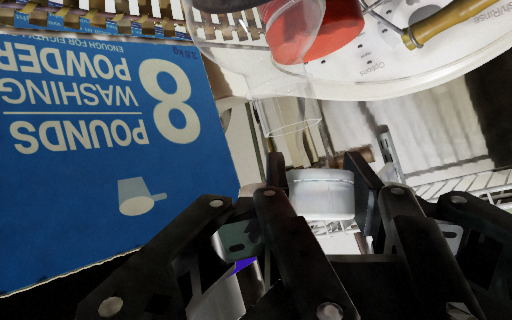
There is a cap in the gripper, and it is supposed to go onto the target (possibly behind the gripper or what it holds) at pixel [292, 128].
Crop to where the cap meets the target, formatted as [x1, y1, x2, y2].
[240, 70, 410, 240]
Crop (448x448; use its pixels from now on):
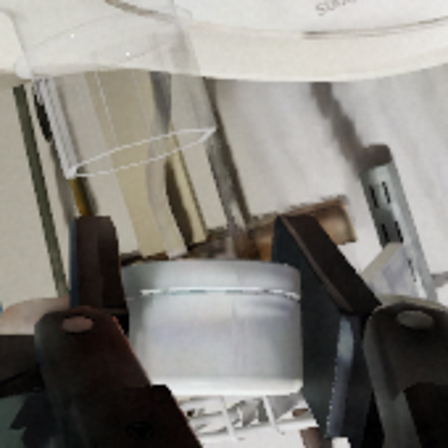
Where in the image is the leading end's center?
(203, 274)
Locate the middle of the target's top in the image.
(138, 154)
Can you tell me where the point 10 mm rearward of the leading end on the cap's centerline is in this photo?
(205, 335)
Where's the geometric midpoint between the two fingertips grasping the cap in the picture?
(188, 260)
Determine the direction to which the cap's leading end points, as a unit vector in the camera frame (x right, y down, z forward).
[0.00, -0.98, 0.20]
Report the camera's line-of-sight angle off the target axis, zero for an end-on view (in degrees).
82 degrees
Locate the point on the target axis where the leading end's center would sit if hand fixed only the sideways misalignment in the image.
(176, 282)
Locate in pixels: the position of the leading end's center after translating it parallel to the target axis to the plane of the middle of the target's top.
(165, 148)
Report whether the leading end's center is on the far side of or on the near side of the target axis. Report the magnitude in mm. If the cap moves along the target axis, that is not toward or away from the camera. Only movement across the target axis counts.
Unclear from this view: probably between 7.0 mm to the near side and 7.0 mm to the far side. A closer look or another angle would help.
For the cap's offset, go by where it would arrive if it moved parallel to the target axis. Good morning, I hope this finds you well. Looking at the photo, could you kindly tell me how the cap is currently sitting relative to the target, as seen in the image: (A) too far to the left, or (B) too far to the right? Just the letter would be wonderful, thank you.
B
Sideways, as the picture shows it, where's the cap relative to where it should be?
Too far right
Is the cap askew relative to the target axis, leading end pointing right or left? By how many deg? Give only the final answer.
Right, 14 degrees
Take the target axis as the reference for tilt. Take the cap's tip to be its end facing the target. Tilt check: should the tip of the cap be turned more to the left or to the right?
left
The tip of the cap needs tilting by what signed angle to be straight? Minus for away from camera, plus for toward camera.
+9°
